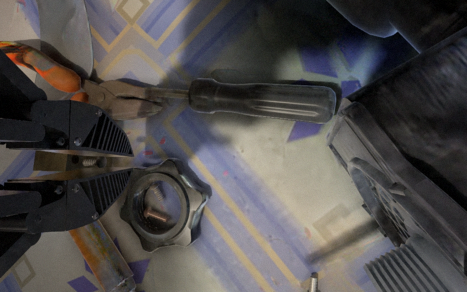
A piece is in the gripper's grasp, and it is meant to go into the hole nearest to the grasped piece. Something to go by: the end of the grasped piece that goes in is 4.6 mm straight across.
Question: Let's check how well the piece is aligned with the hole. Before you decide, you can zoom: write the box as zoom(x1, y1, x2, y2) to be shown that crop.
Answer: zoom(20, 100, 120, 200)
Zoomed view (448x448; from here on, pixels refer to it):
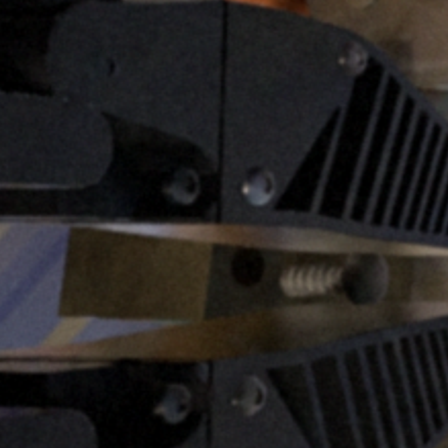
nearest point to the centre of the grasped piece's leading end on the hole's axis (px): (307, 267)
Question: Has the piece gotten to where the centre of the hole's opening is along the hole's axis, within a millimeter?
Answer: no
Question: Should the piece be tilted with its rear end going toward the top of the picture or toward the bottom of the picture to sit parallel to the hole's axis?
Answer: down
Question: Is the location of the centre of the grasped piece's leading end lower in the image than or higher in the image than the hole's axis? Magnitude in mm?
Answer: 2 mm lower
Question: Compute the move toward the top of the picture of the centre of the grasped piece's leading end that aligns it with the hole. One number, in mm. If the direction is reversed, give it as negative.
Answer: +2
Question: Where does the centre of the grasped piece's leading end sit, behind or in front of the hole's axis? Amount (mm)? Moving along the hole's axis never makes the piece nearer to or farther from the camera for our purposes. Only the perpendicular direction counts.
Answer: 5 mm in front
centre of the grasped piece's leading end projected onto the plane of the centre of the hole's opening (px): (220, 280)
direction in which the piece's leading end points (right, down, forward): [-0.98, 0.05, 0.19]
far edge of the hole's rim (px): (265, 267)
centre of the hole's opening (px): (248, 266)
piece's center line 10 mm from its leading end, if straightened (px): (335, 282)
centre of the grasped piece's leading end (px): (280, 281)
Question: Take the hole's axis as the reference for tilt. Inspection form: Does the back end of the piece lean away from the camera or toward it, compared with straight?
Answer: The back end leans 5° away from the camera.
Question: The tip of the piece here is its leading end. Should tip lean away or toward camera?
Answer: away
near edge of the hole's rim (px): (230, 266)
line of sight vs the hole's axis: 43°
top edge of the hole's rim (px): (249, 246)
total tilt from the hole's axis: 6°
